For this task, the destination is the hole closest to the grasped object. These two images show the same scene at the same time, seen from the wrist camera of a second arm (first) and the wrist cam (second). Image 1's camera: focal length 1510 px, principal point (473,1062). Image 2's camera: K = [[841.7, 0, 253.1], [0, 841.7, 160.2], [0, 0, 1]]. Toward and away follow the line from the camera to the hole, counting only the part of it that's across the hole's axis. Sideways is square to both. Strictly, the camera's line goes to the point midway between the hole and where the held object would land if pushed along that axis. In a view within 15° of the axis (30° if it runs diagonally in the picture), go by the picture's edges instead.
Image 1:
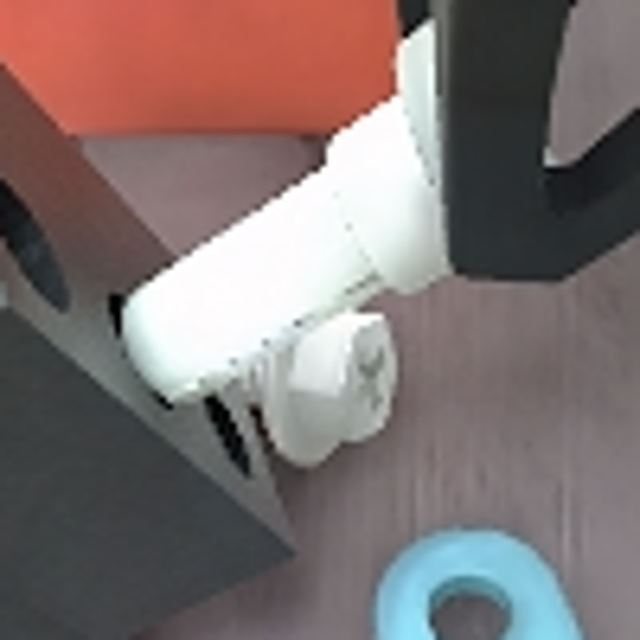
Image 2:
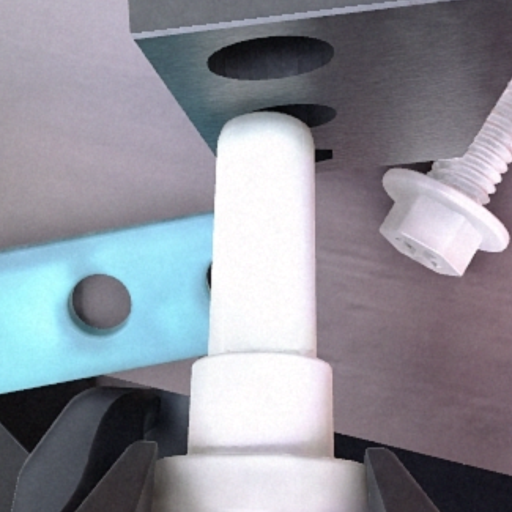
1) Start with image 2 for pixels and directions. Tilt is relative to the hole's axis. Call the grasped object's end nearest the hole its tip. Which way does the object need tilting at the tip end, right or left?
Left

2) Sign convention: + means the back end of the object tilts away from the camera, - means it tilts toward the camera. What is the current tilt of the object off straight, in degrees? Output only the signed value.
-12.6

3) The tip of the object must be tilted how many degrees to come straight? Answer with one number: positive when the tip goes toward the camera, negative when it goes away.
+12.6°

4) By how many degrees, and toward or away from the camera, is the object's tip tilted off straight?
12.6 degrees, away from the camera.

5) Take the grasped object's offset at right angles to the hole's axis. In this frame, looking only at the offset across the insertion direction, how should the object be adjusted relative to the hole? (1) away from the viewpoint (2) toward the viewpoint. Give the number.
1

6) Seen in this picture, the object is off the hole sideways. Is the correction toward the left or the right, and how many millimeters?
Toward the right, 3.2 mm

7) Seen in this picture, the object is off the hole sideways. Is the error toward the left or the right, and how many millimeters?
Toward the left, 3.2 mm
